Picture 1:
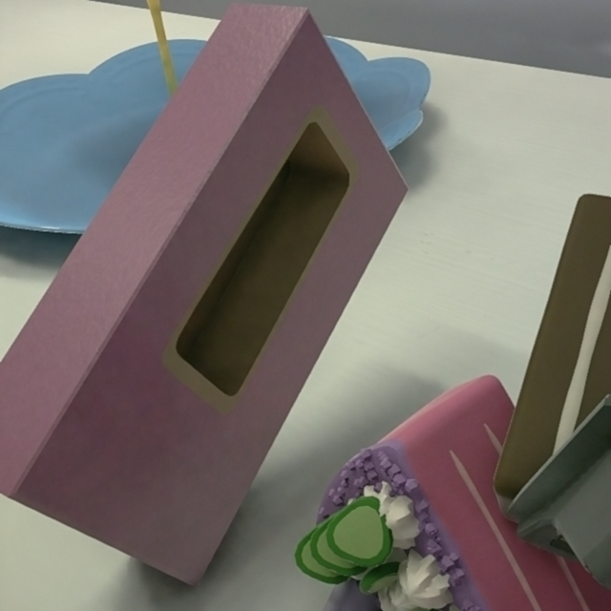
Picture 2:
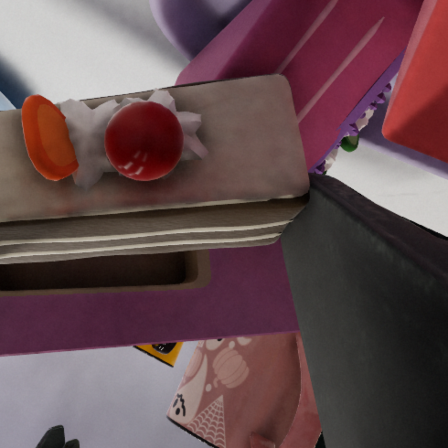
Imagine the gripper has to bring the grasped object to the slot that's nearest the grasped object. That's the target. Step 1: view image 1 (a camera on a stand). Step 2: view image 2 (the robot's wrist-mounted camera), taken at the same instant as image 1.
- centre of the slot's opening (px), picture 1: [271, 257]
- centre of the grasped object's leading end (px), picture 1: [538, 352]
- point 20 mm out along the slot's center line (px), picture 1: [336, 275]
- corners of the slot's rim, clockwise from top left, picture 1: [310, 111], [355, 181], [233, 401], [171, 349]
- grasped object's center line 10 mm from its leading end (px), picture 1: [588, 364]
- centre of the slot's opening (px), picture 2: [95, 244]
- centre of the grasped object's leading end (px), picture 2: [128, 201]
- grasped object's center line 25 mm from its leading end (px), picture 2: [128, 167]
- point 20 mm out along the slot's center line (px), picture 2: [100, 239]
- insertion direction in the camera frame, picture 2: [-0.12, 0.27, 0.96]
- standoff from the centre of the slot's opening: 70 mm
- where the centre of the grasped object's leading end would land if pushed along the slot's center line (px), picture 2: [102, 231]
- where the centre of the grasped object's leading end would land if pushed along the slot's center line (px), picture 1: [273, 274]

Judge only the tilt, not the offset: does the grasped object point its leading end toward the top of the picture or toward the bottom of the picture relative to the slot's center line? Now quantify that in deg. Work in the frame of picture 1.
3° down

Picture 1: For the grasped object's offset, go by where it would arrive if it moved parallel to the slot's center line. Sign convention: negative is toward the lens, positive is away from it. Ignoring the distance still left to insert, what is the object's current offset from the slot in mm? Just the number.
3

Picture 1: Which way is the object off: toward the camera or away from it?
Away from the camera, 3 mm.

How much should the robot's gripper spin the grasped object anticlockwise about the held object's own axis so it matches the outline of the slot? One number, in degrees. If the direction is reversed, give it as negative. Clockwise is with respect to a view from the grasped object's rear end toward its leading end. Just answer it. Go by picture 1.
-1

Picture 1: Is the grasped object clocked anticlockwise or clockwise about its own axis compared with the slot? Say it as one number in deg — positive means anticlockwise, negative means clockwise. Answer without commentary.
1

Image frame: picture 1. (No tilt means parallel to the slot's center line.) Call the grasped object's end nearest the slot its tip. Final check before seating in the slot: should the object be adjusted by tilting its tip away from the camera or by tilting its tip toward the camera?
It should be adjusted by tilting its tip 10° away from the camera.

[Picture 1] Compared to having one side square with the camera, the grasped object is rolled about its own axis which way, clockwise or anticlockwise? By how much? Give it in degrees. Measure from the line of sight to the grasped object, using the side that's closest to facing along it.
21° clockwise
